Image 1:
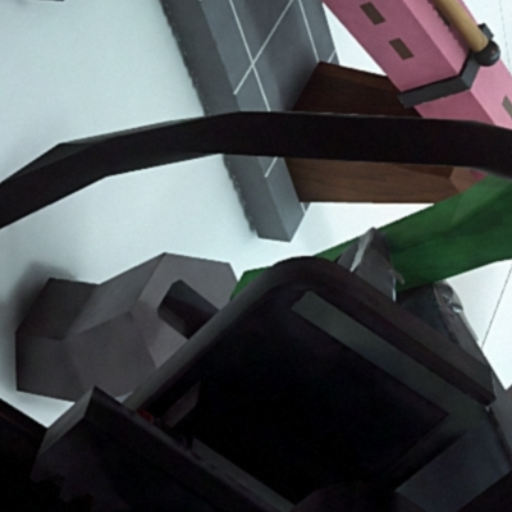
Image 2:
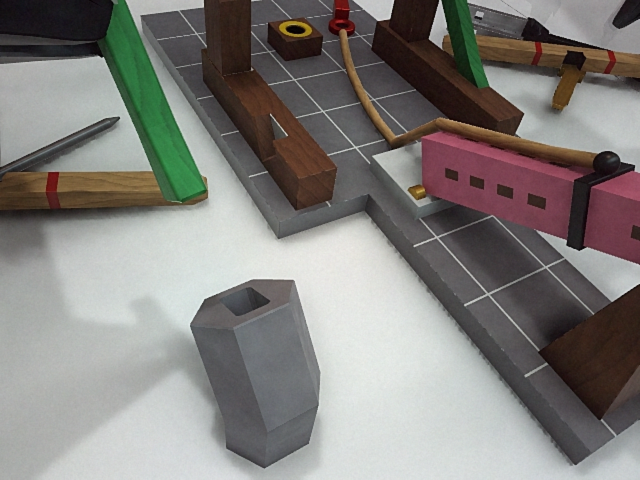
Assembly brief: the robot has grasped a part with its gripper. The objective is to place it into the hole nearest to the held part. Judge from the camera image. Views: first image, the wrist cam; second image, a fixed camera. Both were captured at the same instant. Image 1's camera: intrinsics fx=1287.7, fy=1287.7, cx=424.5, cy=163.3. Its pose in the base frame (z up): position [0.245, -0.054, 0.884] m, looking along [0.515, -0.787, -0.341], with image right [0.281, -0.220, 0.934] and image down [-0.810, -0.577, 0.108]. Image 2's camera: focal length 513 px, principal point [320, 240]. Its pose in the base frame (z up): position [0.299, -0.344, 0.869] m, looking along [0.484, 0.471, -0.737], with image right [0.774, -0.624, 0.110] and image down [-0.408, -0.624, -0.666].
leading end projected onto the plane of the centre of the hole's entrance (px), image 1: [182, 340]
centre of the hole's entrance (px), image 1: [197, 319]
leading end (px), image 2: [186, 197]
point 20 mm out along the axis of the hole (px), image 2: [222, 233]
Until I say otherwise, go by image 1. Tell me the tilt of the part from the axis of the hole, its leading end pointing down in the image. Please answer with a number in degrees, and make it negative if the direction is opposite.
0
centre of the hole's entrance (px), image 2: [243, 300]
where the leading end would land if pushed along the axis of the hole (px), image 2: [223, 308]
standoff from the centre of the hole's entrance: 31.9 mm
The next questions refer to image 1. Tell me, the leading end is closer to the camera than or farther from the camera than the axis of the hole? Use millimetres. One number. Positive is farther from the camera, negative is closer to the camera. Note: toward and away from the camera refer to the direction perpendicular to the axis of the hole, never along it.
-5.1
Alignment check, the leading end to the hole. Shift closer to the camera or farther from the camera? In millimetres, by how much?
farther, 5.1 mm
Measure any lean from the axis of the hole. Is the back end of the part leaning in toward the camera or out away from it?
toward
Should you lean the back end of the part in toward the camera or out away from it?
away
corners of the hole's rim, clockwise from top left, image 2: [217, 299], [249, 286], [272, 302], [237, 317]
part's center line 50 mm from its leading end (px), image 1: [418, 250]
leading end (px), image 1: [267, 307]
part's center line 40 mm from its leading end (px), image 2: [117, 37]
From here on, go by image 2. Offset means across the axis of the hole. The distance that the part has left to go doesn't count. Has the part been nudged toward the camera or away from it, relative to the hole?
Toward it
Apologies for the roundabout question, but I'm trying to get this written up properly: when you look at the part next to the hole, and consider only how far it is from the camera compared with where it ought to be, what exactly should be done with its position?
Move it farther from the camera
